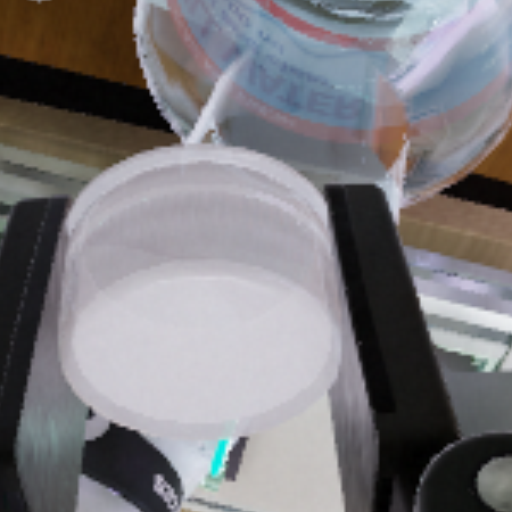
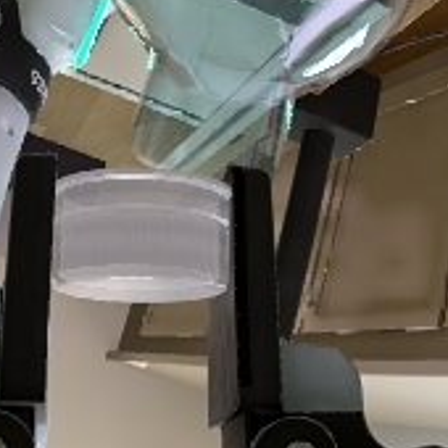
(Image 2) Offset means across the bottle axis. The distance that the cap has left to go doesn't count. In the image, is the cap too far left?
Yes
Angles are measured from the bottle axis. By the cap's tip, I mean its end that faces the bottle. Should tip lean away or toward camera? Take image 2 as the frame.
away
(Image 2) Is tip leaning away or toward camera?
toward
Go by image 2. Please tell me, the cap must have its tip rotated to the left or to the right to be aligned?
To the right.
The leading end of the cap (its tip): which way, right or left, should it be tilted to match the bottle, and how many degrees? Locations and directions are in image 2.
Right, 15°
